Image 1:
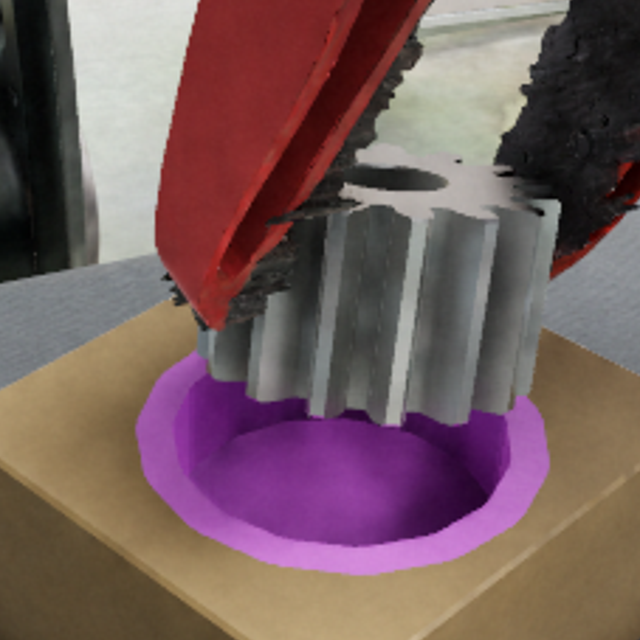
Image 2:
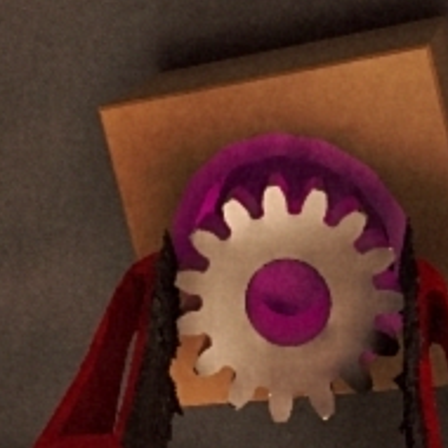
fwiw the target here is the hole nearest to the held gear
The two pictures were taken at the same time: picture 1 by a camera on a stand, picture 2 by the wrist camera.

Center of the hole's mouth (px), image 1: (340, 433)
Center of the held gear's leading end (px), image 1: (361, 368)
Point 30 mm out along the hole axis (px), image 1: (353, 238)
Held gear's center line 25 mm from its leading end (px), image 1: (385, 176)
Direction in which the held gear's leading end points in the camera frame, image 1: [-0.07, 0.93, 0.36]
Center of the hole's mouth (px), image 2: (290, 256)
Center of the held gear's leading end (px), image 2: (289, 277)
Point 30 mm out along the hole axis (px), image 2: (251, 314)
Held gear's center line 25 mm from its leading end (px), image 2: (287, 302)
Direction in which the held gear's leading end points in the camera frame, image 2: [0.10, 0.11, 0.99]
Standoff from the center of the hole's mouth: 10 mm
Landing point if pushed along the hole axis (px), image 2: (300, 259)
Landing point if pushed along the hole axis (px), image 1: (356, 428)

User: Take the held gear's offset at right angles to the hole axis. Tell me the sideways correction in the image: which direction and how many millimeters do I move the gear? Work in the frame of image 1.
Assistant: Left, 2 mm

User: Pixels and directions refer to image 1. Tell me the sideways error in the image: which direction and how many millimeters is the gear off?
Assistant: Right, 2 mm

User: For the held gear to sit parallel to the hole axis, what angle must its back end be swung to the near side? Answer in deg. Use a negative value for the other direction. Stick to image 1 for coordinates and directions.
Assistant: 18

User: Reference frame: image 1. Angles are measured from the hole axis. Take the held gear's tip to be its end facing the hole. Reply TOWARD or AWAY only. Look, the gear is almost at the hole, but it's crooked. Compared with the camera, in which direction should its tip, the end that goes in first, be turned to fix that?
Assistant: AWAY

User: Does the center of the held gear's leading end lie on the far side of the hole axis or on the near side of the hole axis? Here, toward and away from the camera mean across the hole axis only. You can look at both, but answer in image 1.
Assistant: Far side

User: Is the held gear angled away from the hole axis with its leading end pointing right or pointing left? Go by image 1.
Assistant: Left

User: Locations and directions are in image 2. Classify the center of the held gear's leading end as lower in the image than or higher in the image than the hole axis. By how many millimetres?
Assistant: 0 mm
